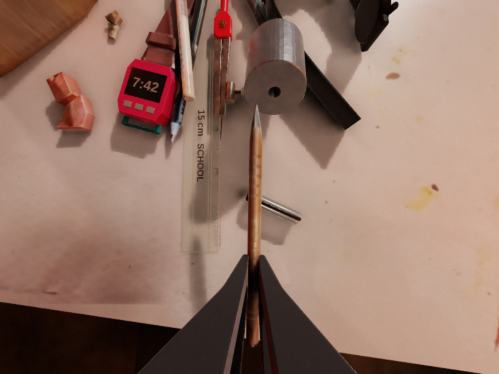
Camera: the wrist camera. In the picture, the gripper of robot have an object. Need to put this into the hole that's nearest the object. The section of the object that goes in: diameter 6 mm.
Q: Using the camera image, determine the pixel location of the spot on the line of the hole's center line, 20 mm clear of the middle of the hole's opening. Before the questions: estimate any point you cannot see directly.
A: (274, 118)

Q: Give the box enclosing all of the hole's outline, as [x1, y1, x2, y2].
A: [268, 86, 280, 97]

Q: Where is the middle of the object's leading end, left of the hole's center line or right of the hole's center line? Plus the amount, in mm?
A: 9.8 mm left

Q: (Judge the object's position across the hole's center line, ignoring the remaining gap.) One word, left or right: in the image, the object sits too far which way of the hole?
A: left

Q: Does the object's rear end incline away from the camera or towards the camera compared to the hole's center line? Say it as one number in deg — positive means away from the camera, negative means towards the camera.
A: 26.0

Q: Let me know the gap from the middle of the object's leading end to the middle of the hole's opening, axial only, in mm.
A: 15.1

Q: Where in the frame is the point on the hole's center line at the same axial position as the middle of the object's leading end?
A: (274, 111)

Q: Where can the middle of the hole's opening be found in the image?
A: (274, 92)

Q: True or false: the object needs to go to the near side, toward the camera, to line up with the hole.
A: False

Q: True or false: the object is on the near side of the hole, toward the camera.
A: True

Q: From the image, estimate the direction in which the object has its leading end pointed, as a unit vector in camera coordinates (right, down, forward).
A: [0.02, -1.00, -0.07]

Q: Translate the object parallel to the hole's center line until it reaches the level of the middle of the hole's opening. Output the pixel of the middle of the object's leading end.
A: (257, 85)

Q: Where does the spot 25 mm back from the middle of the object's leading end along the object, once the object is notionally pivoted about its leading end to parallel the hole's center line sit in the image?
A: (253, 143)

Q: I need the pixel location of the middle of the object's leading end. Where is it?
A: (256, 104)
